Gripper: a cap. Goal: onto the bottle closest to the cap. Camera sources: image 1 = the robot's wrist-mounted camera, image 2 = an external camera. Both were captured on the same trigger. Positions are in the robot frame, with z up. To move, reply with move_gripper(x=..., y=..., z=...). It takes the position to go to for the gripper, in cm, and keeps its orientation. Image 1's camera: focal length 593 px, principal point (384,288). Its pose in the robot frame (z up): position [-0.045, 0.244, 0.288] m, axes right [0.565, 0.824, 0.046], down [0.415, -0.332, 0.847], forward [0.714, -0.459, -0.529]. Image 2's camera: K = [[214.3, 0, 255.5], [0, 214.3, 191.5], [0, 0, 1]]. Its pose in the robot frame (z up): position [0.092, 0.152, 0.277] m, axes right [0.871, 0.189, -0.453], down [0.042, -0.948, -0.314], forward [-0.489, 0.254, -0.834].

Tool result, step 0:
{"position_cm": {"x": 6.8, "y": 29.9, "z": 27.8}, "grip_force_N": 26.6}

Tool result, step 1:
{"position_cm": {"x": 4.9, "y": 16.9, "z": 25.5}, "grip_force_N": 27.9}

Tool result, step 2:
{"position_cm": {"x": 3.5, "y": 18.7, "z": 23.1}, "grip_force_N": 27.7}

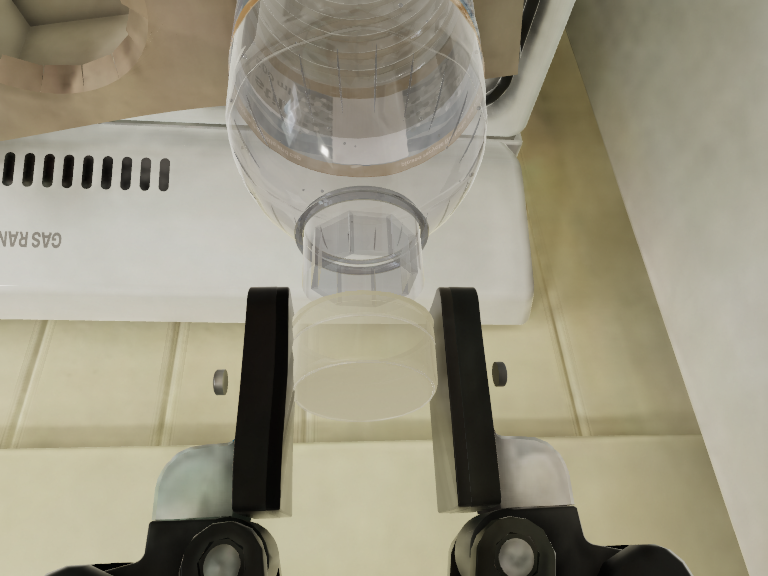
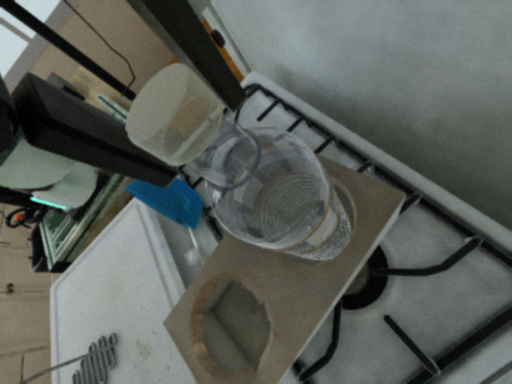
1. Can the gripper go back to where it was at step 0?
move_gripper(x=6.8, y=29.9, z=27.8)

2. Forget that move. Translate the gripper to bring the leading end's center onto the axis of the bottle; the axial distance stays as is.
move_gripper(x=3.6, y=18.7, z=23.1)

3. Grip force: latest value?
27.7 N
